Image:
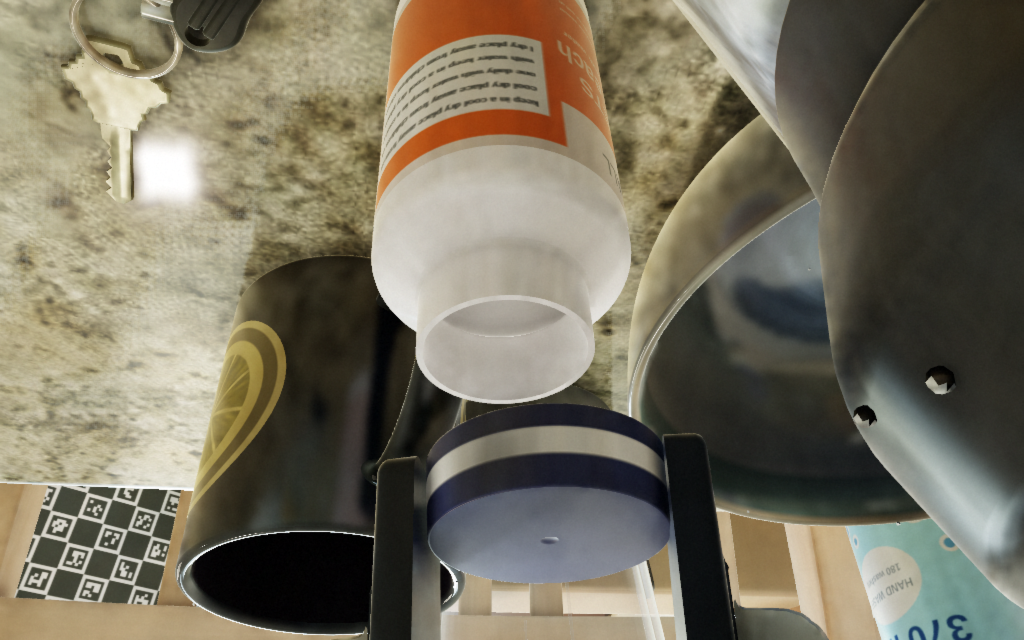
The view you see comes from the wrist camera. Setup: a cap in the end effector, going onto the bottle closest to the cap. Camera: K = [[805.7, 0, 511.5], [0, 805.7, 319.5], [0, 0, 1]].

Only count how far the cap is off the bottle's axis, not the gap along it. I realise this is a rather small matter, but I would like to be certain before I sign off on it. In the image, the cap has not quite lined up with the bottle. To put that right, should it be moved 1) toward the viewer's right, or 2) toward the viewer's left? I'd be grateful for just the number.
2
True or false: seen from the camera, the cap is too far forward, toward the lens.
False
